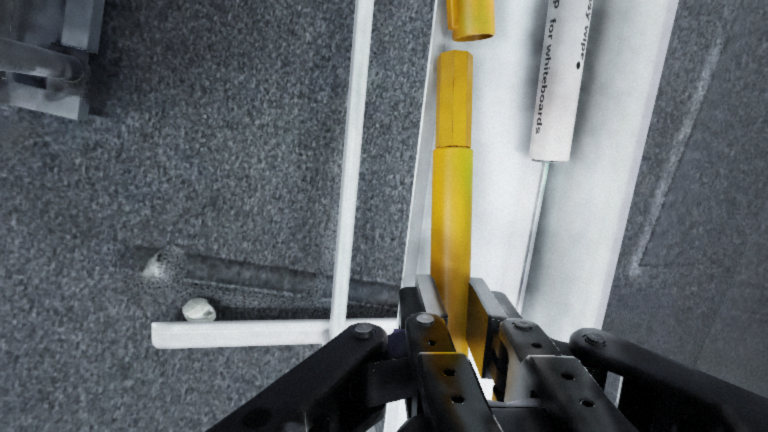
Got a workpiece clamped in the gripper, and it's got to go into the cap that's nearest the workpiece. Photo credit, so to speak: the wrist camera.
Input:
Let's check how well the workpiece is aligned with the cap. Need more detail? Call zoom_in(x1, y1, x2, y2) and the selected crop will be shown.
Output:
zoom_in(390, 30, 540, 180)
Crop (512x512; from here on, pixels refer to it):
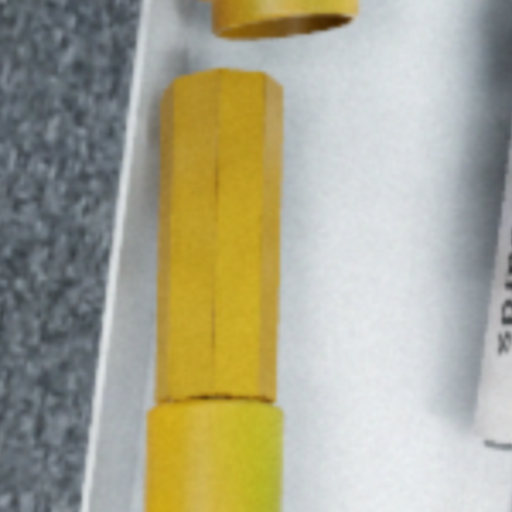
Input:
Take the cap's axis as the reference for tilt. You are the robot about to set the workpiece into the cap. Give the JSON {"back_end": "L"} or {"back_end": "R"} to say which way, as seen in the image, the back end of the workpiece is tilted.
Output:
{"back_end": "L"}
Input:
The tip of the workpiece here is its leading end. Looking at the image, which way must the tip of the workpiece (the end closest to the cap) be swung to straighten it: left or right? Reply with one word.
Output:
left
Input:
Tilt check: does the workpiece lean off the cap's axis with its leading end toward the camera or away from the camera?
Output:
Away
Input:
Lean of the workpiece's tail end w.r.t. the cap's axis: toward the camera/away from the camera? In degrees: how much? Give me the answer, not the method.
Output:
Toward, 15°
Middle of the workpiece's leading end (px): (222, 91)
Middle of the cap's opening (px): (285, 27)
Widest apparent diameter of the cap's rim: 135 px
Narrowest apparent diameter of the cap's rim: 19 px
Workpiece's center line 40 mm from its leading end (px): (214, 442)
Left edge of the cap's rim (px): (218, 35)
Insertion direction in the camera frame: [-0.08, -0.96, -0.26]
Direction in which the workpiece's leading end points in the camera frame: [0.02, -1.00, -0.02]
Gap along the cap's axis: 0.60 cm
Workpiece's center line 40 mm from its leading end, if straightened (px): (234, 440)
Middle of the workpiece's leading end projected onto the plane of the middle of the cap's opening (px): (220, 34)
